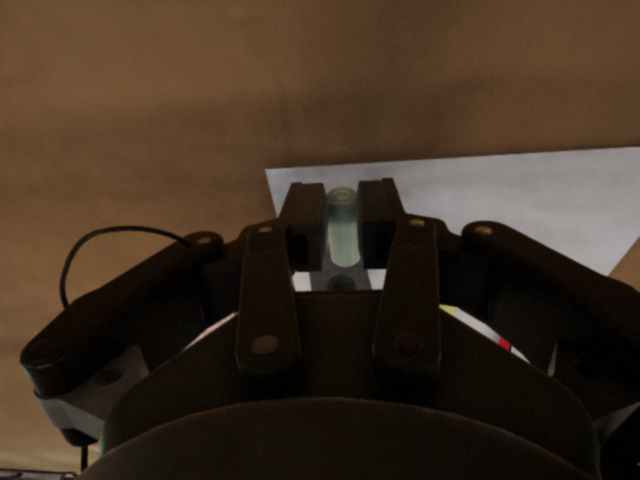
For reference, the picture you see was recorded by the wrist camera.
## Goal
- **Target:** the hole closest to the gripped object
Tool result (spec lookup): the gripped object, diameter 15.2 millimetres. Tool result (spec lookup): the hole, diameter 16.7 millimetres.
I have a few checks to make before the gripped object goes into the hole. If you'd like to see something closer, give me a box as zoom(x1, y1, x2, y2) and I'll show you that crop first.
zoom(250, 190, 420, 360)
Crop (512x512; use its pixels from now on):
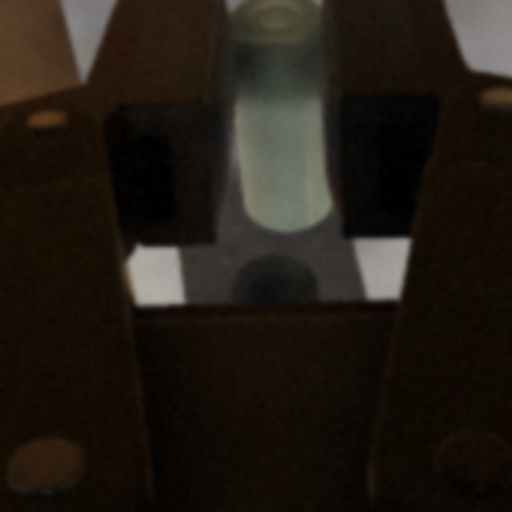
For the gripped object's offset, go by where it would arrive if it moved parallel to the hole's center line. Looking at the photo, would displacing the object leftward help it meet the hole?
Yes
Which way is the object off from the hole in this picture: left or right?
right
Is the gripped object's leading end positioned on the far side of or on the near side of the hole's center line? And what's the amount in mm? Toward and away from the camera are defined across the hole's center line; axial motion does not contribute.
far side, 0.2 mm
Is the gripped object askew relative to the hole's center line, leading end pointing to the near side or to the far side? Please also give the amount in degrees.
near side, 6.7°
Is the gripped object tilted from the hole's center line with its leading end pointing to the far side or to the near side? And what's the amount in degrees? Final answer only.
near side, 6.7°
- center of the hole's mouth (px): (274, 290)
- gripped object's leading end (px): (288, 201)
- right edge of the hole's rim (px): (318, 287)
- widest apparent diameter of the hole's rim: 88 px
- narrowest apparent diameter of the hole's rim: 73 px
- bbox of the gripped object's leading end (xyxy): [244, 171, 332, 232]
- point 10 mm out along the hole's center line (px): (271, 259)
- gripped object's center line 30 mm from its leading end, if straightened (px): (280, 77)
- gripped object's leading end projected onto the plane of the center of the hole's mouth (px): (293, 288)
